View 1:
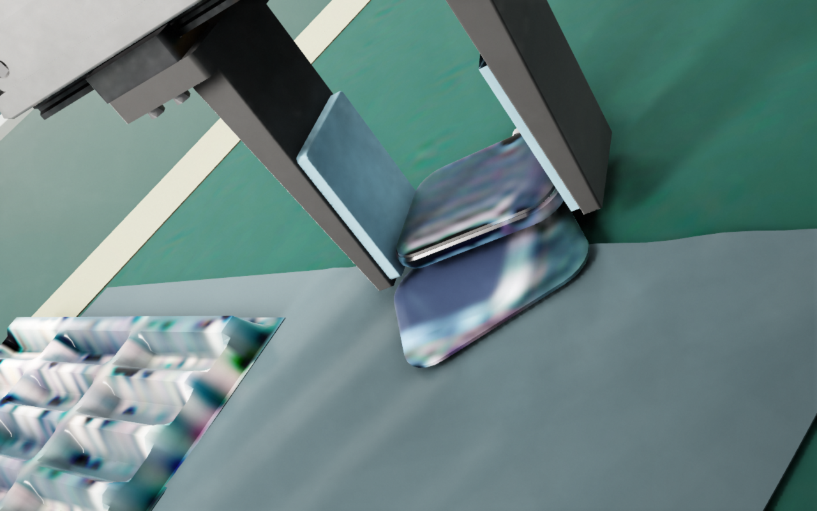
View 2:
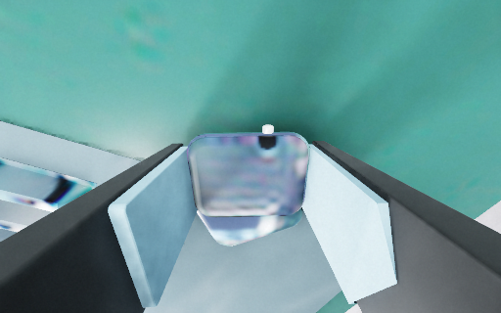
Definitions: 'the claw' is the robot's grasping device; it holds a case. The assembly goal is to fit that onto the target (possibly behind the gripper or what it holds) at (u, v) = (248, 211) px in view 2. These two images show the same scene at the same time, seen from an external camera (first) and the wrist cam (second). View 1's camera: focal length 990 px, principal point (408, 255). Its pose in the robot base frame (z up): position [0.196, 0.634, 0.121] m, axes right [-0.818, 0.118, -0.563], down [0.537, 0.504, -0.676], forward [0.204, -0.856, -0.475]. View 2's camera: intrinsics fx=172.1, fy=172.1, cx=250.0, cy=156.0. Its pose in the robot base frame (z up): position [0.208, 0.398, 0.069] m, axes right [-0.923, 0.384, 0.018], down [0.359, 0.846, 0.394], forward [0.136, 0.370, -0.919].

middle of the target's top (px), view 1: (481, 270)
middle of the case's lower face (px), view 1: (492, 199)
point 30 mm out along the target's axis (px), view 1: (405, 173)
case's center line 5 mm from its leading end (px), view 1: (481, 184)
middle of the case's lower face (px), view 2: (248, 171)
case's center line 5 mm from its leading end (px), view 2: (248, 177)
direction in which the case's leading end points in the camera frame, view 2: [-0.01, -0.36, 0.93]
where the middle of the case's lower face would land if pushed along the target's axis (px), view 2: (248, 168)
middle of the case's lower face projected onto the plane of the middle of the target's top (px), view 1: (497, 205)
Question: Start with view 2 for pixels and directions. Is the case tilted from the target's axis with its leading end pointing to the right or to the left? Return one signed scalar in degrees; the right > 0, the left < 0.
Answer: 0
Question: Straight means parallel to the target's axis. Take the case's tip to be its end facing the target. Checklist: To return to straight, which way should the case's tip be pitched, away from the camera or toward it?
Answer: The tip should be pitched 2° toward the camera.
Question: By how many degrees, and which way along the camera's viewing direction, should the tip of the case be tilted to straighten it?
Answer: 2° toward the camera
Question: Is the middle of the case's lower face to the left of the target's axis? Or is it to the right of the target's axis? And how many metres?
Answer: 0.000 m
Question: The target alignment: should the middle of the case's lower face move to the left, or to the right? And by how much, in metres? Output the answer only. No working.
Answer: 0.000 m
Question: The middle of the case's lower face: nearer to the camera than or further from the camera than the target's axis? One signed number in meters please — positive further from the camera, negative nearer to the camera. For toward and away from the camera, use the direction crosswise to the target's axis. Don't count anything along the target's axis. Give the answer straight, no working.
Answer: -0.022
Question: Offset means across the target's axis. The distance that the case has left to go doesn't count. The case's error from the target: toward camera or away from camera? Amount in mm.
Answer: Toward camera, 22 mm.
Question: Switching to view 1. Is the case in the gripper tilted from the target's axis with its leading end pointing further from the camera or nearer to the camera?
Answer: nearer
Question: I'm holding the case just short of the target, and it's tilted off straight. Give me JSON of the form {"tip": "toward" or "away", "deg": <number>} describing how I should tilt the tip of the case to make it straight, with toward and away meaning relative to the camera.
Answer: {"tip": "away", "deg": 2}
